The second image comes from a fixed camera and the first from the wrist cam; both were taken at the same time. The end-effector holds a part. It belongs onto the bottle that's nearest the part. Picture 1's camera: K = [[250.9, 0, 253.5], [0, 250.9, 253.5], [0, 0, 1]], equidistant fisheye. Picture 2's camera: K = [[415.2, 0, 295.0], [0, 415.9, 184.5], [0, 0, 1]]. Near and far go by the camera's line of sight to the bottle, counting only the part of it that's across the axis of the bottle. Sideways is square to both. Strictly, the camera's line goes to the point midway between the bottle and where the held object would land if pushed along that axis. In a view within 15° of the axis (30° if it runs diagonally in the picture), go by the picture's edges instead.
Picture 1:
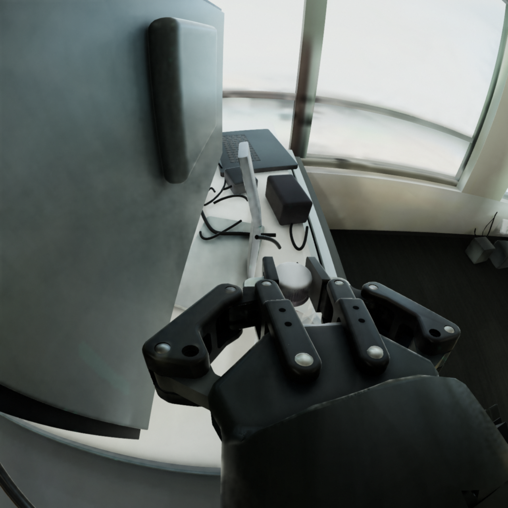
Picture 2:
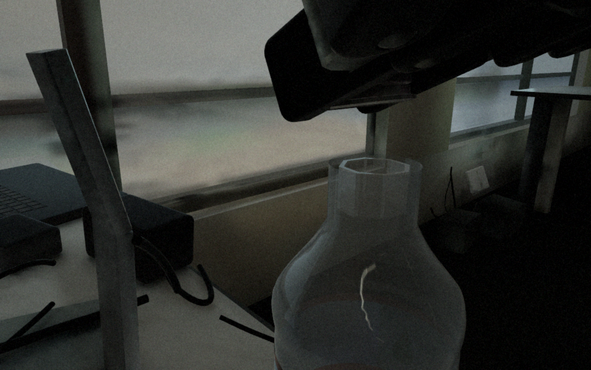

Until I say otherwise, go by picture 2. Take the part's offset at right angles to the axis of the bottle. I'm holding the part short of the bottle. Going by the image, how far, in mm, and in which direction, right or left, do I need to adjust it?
4.4 mm, right
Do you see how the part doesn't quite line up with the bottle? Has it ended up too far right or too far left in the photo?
It's ended up too far left.
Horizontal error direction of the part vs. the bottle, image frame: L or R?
L
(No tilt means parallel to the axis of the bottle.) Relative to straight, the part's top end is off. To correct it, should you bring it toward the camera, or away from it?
toward
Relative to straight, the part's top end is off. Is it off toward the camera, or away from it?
away
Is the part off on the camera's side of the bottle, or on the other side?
the camera's side
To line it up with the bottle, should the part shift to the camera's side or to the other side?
the other side
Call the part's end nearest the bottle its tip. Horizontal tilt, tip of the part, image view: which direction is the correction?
Left
